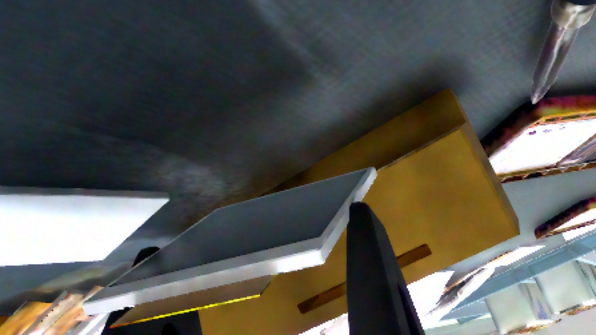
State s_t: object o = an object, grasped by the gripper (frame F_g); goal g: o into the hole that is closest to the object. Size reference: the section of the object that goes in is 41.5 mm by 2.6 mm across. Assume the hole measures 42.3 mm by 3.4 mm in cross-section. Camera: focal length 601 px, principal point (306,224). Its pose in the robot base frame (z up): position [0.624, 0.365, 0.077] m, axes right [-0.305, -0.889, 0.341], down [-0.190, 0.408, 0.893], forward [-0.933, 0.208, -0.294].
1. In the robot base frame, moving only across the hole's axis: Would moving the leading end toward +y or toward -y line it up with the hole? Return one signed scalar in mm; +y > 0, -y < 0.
2

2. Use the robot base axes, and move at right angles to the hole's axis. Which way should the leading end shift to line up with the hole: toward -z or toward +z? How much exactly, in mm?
+z, 28 mm

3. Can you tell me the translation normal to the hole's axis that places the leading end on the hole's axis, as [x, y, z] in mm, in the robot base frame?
[-11.2, 1.7, 28.0]

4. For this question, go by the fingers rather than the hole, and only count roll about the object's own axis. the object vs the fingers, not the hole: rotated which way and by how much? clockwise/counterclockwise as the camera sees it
counterclockwise, 2°

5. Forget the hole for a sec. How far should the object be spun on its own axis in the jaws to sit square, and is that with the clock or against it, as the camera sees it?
2 degrees with the clock

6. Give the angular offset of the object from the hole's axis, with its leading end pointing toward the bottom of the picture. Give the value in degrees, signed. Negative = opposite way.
-5

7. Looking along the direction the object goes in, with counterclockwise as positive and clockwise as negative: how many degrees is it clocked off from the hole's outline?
-14°

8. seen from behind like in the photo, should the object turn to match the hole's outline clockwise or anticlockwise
anticlockwise

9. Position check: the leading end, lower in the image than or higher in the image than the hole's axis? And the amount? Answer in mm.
higher, 28 mm

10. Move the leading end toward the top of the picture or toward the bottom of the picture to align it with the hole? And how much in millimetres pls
down, 28 mm

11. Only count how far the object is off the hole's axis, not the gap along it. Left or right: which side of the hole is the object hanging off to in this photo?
left

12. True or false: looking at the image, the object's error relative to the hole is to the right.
False

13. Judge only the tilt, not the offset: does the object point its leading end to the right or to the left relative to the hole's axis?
left

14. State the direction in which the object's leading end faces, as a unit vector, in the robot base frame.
[-0.88, -0.13, -0.46]

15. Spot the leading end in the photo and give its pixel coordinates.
(293,192)

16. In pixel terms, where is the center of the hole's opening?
(361,280)

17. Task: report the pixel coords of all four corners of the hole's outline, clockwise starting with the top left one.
(296,304), (426,242), (432,253), (302,314)

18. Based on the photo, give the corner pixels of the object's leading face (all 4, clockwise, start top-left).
(216,208), (375,165), (378,175), (219,217)

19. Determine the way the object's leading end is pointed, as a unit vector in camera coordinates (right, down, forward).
[0.22, -0.30, 0.93]

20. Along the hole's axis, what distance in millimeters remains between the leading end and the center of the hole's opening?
22 mm

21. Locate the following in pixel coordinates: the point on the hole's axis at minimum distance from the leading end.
(341,307)

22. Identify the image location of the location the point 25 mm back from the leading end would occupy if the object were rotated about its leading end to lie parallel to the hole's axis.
(252,213)

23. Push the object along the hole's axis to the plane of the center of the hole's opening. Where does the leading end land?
(320,179)

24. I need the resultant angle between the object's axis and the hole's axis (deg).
7°
